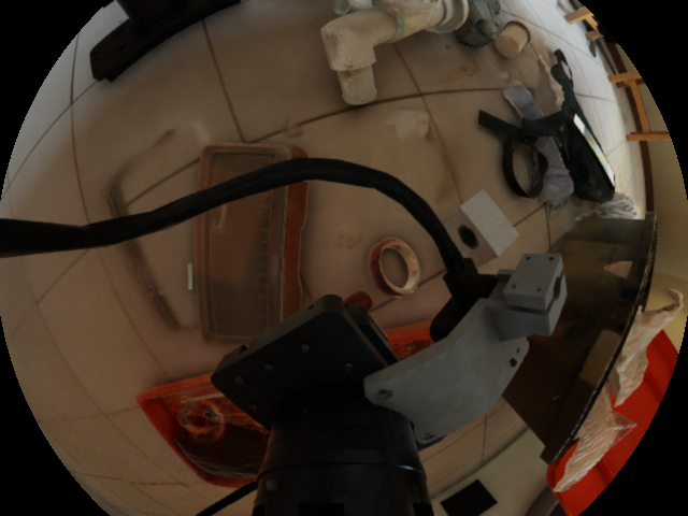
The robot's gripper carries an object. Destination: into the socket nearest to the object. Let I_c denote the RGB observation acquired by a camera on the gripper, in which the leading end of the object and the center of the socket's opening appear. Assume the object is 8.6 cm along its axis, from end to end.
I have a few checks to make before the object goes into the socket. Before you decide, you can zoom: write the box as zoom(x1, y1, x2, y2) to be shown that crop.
zoom(320, 170, 510, 360)
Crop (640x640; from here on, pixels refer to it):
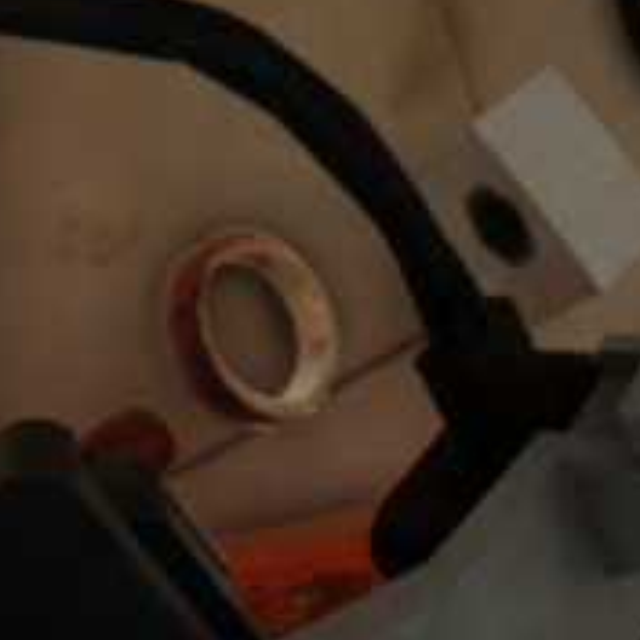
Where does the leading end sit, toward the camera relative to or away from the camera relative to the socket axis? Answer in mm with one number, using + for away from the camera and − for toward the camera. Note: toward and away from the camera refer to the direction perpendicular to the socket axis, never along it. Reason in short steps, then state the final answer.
Leading end at (164, 423), socket at (498, 226)
Gap along the axis ≈ 100.9 mm
Pushed straight in, it lands at (476, 196)
Its miss has a component of 0.0 px away from the camera
Scale that way ≈ 2.05 px/mm
Offset = 0.0 / 2.05 = 0.0 mm
Answer: 0.0
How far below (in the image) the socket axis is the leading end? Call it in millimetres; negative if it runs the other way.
-9.9
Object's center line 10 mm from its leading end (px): (130, 451)
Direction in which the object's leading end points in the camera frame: [0.78, -0.62, 0.13]
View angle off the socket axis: 57°
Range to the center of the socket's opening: 22.0 cm
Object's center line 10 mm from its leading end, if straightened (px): (127, 448)
